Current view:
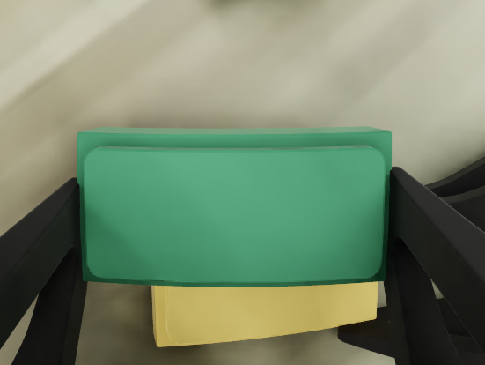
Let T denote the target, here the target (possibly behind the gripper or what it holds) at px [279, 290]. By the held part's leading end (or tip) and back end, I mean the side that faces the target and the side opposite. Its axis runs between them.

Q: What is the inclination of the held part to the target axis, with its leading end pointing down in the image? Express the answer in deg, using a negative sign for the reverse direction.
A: -1
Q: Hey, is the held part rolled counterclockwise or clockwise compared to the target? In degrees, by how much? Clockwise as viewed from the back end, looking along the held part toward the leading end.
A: 1° clockwise
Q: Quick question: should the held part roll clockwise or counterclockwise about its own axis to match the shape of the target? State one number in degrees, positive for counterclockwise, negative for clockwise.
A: 1
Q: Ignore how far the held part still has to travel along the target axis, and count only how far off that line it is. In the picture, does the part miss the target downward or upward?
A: It misses upward in the picture.
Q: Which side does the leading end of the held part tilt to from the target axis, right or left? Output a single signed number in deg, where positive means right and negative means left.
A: 13
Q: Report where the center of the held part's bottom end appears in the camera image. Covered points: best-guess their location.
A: (234, 195)
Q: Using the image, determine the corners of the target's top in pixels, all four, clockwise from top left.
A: (164, 249), (381, 230), (377, 319), (167, 346)
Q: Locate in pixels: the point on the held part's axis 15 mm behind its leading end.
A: (234, 209)
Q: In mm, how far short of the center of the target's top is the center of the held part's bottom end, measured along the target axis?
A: 8.4 mm
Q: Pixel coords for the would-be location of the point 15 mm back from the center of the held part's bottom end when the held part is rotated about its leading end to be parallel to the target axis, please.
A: (251, 207)
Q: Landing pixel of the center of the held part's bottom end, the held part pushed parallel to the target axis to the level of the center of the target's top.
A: (226, 190)
